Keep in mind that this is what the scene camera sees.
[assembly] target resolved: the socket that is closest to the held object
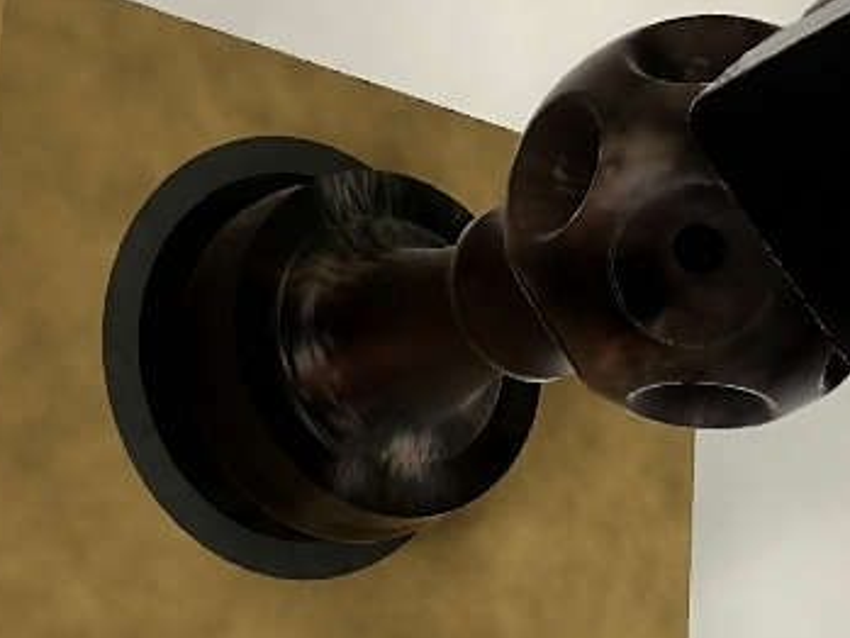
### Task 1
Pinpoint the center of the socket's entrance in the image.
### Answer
[304, 356]
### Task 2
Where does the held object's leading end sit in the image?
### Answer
[341, 365]
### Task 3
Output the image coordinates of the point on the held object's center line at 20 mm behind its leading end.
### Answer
[473, 307]
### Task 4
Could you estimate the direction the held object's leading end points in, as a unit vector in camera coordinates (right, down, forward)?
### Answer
[-0.57, 0.19, 0.80]
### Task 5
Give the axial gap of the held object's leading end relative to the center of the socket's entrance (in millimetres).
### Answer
4
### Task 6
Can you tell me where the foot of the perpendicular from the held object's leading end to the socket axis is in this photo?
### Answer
[330, 351]
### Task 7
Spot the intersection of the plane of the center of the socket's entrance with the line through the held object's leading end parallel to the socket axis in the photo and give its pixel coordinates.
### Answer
[314, 370]
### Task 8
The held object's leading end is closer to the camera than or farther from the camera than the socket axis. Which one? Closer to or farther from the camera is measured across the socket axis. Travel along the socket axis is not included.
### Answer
Farther
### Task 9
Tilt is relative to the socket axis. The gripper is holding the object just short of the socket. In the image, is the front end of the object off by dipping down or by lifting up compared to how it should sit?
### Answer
down
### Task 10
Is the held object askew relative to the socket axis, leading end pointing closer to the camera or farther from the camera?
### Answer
Farther
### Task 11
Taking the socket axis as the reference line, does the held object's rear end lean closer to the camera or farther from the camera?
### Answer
Closer
